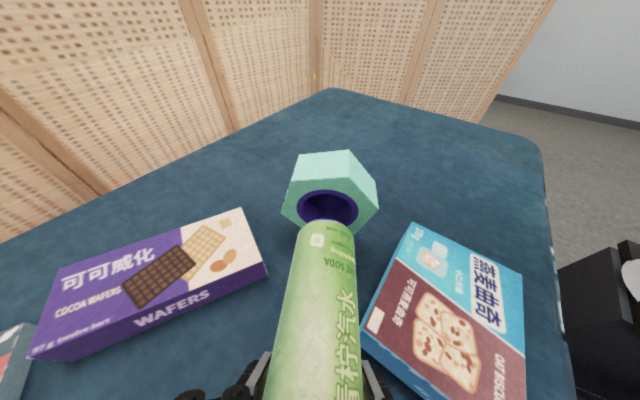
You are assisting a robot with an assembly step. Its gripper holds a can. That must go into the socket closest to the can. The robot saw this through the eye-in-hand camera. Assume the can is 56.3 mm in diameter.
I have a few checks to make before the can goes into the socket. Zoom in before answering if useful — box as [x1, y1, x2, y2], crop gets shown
[200, 80, 520, 400]
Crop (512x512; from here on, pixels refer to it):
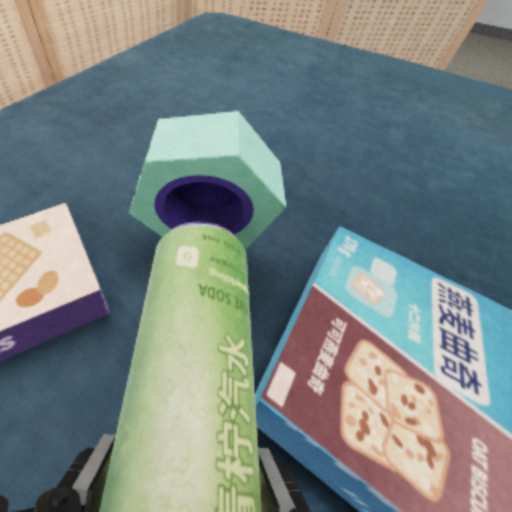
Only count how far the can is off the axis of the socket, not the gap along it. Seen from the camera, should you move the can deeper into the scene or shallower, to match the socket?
Deeper
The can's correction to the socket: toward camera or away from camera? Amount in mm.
Away from camera, 6.7 mm.
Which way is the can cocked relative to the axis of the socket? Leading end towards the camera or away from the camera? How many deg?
Away, 6 degrees
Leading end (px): [201, 247]
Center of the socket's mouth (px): [203, 210]
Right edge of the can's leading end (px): [240, 251]
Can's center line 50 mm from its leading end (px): [195, 323]
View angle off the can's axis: 51 degrees
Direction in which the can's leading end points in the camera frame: [0.08, -0.65, 0.75]
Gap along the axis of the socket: 36.1 mm
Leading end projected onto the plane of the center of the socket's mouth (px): [205, 205]
